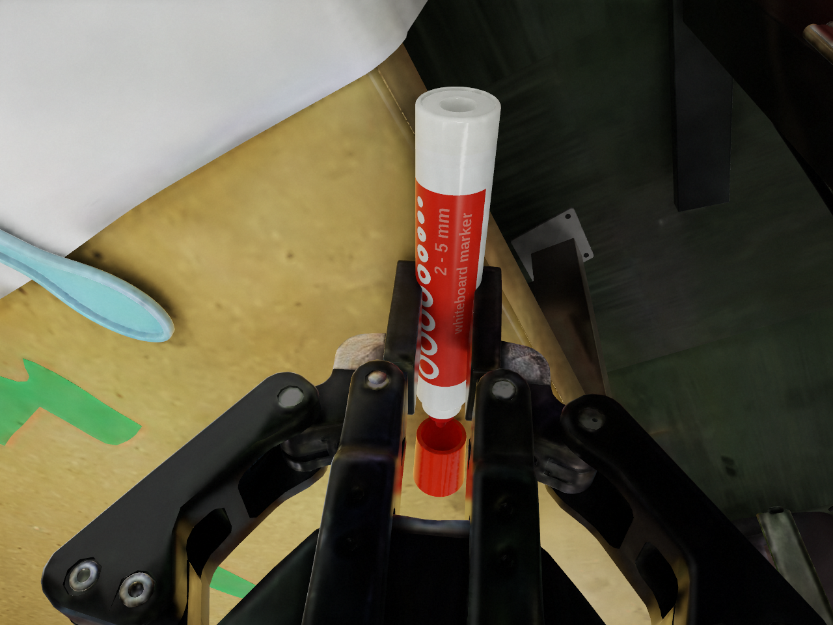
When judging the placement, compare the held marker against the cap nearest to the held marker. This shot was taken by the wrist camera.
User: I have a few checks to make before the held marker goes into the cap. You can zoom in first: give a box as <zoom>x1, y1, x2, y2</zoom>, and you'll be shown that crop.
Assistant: <zoom>380, 350, 510, 480</zoom>
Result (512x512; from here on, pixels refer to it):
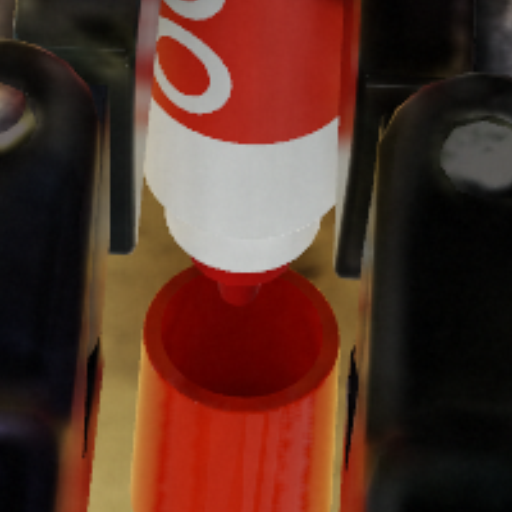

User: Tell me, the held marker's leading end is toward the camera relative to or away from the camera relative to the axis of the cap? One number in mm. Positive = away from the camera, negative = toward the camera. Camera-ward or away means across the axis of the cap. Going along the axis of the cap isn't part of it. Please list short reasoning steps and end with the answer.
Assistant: Leading end at [238, 290], cap at [241, 331]
Gap along the axis ≈ 2.8 mm
Pushed straight in, it lands at [237, 312]
Its miss has a component of 18.5 px away from the camera
Scale that way ≈ 9.49 px/mm
Offset = 18.5 / 9.49 = 1.9 mm
Final answer: 1.9
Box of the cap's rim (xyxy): [160, 267, 322, 397]
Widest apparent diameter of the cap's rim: 162 px
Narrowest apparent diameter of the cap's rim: 128 px
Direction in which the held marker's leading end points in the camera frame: [-0.01, 0.76, 0.66]
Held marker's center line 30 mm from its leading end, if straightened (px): [255, 32]
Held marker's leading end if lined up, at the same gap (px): [243, 309]
